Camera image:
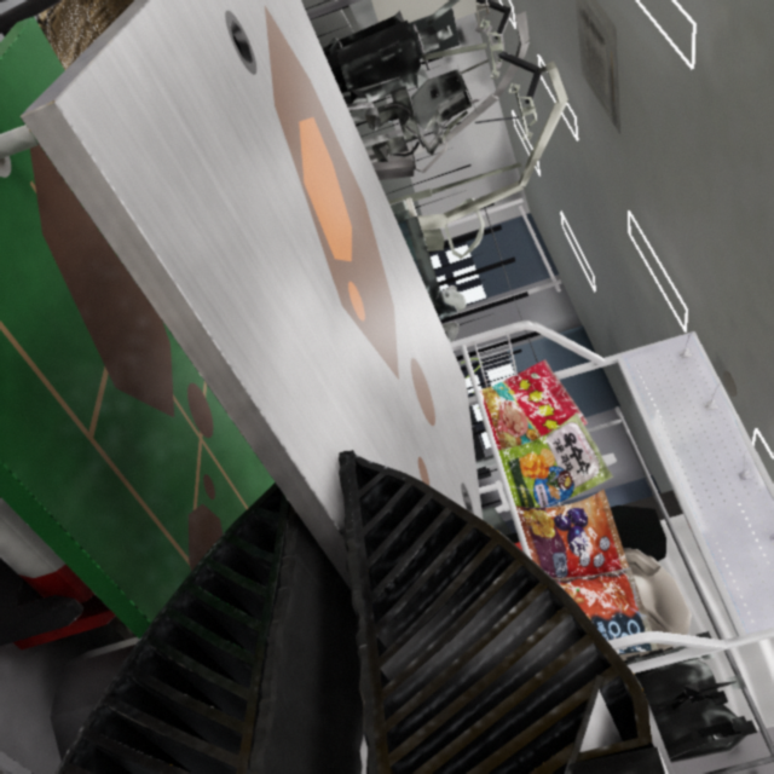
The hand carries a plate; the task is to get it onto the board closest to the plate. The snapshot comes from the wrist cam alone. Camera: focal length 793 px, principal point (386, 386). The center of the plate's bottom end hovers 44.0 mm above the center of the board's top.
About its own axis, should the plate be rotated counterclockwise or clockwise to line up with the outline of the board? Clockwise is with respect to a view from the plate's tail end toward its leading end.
Counterclockwise

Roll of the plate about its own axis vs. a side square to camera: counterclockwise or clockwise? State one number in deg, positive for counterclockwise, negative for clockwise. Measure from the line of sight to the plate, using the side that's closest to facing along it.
32

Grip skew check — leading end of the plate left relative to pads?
Yes

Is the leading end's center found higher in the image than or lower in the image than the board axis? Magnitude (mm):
Higher, 0.8 mm

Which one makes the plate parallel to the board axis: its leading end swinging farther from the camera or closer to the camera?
Closer

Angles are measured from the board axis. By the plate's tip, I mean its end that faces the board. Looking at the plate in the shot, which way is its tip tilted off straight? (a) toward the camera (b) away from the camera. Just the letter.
b

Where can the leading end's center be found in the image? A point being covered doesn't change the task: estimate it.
(360, 327)

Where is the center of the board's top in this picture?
(160, 396)

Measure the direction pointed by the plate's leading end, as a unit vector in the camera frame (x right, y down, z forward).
[-0.93, 0.29, 0.24]

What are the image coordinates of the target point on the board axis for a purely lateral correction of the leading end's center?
(362, 330)

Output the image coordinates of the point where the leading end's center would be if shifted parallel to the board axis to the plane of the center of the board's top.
(159, 393)
